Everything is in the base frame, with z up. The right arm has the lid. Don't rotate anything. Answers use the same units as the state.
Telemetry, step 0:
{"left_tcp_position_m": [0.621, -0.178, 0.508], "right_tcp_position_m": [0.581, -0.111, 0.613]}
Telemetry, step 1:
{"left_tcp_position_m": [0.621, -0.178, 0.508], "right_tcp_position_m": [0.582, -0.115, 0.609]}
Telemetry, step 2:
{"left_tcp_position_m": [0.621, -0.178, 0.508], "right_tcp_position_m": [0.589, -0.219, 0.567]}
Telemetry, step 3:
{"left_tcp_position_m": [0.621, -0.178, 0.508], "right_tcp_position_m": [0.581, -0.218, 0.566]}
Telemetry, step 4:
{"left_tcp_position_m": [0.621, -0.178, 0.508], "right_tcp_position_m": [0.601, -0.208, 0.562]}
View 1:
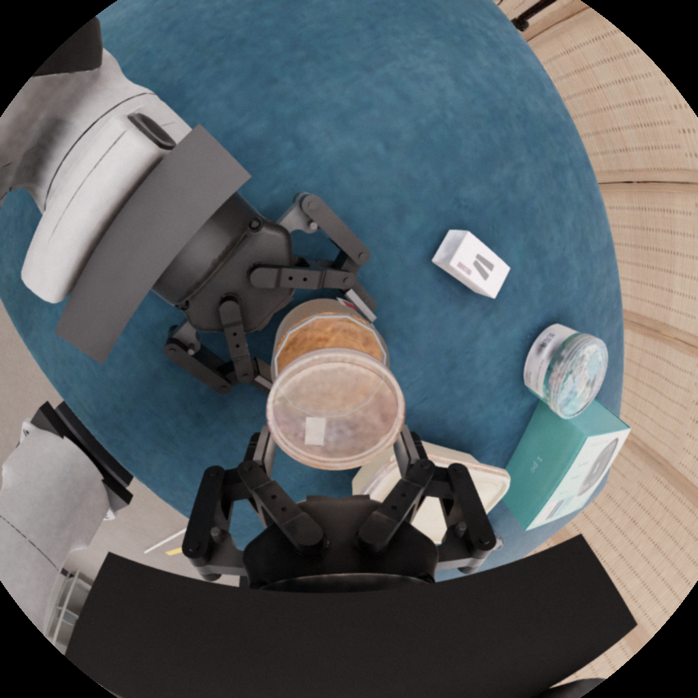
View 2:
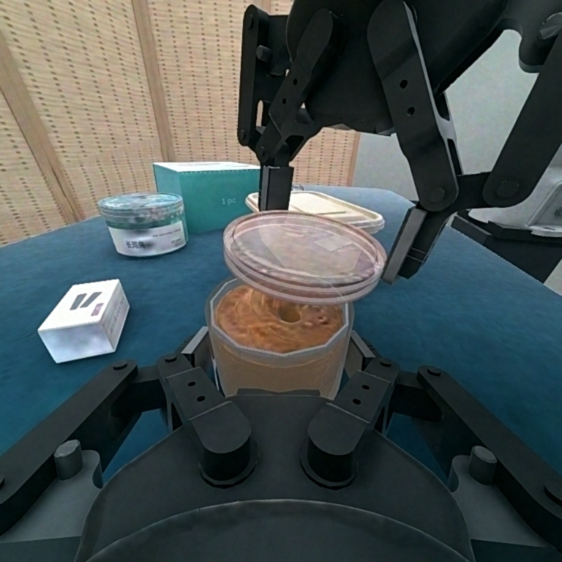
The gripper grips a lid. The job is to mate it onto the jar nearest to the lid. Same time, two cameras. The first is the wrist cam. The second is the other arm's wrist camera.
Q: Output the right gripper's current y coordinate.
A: -0.208 m

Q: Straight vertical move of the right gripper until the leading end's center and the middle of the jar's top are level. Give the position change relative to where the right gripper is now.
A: [0.000, 0.000, -0.024]
